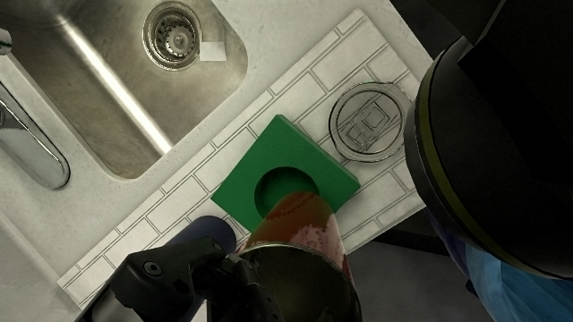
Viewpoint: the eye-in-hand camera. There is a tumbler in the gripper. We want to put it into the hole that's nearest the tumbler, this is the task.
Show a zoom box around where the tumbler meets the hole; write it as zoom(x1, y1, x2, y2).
zoom(200, 92, 430, 322)
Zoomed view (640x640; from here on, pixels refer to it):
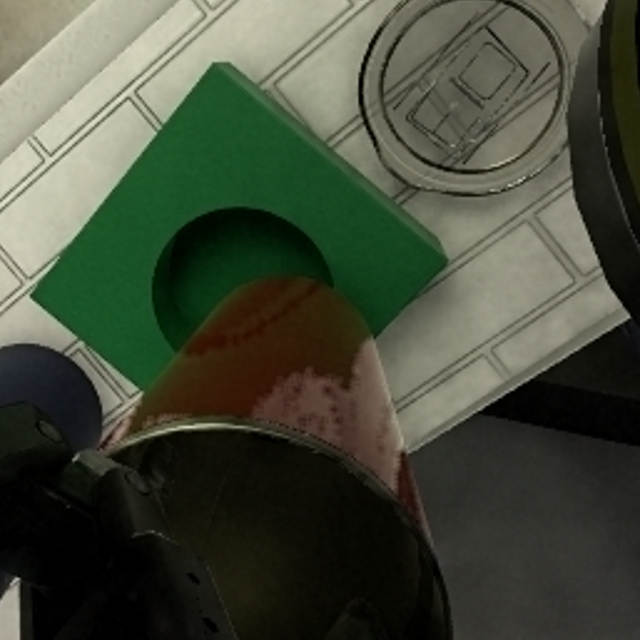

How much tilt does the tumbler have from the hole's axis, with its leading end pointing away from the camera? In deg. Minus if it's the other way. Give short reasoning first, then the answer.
If it were straight, the tumbler would be seen about 24° from end-on
It's seen about 22° from end-on
Its back end leans 24 - 22 = 2° nearer to the camera, so its leading end points further from the camera
So: 2

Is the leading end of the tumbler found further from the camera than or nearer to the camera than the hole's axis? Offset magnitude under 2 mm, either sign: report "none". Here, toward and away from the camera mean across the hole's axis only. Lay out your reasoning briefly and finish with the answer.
Leading end at [287, 359], hole at [241, 297]
Gap along the axis ≈ 8.2 mm
Pushed straight in, it lands at [288, 351]
Its miss has a component of 36.4 px further from the camera
Scale that way ≈ 2.34 px/mm
Offset = 36.4 / 2.34 = 15.6 mm
So: further

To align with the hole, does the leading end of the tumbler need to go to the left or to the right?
left
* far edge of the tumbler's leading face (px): [262, 437]
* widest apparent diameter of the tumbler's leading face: 177 px
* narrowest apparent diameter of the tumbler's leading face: 165 px
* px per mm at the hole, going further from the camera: 2.4
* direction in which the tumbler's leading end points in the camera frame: [0.14, -0.15, 0.98]
